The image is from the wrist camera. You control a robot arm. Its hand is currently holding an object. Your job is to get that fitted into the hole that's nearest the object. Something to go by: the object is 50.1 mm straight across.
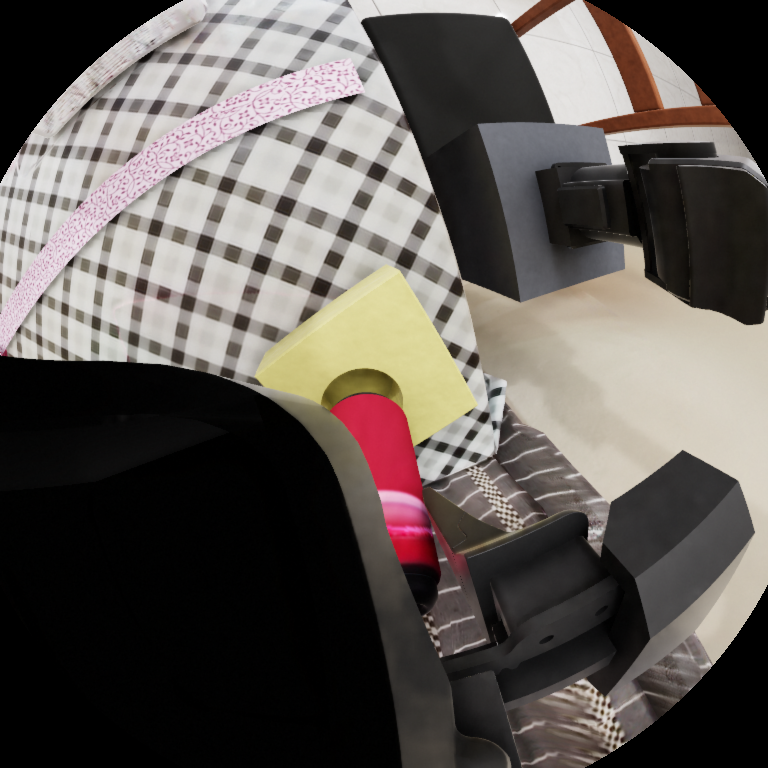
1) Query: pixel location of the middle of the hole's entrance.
[362, 406]
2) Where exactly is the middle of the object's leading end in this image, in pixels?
[364, 423]
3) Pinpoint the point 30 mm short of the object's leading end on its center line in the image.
[368, 456]
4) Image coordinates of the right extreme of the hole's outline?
[402, 397]
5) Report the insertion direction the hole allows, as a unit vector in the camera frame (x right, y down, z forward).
[-0.18, -0.46, 0.87]
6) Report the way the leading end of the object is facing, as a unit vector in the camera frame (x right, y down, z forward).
[-0.12, -0.47, 0.87]
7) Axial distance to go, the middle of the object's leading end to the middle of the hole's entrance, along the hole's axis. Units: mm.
6.8 mm
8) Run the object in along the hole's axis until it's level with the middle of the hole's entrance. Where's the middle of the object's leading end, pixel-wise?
[363, 417]
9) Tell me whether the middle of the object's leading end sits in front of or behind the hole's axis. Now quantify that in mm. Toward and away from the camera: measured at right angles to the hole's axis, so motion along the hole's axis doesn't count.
Behind, 8.0 mm
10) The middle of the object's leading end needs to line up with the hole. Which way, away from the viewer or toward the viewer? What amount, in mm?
Toward, 8.0 mm
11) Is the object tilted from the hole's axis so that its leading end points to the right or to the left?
Right
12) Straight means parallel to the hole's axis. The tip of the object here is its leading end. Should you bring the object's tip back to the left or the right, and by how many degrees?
The left, 3°
